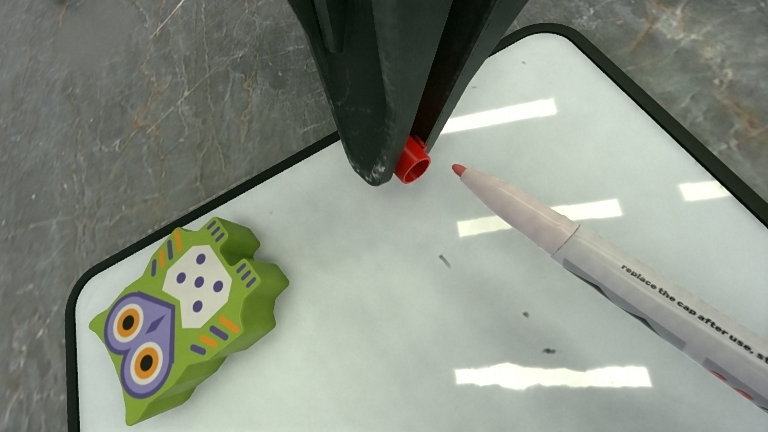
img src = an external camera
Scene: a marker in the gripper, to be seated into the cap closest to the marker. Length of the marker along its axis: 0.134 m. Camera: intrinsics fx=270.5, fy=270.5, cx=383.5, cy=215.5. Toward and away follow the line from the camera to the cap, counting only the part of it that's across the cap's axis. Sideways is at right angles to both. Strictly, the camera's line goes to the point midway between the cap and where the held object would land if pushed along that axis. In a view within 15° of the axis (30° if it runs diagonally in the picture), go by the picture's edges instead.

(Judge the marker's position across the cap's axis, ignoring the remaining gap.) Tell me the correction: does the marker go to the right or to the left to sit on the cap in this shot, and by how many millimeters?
To the left, 8.3 millimeters
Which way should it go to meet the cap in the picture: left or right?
Left
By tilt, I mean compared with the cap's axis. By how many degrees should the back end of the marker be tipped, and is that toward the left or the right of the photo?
10°, toward the left.
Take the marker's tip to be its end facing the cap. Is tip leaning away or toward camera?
away
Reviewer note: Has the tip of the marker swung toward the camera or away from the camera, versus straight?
The tip has swung 3° away from the camera.
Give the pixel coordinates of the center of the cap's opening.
(416, 171)
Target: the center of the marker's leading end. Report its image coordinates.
(452, 165)
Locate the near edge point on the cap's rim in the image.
(412, 167)
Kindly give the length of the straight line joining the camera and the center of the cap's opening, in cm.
7.9 cm
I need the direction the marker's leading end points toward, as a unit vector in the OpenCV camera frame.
[-0.68, -0.61, 0.41]
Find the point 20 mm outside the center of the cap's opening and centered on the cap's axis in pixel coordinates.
(464, 223)
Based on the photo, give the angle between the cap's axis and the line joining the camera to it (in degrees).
68°
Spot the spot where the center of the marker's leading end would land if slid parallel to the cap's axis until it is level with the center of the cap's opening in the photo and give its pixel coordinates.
(440, 152)
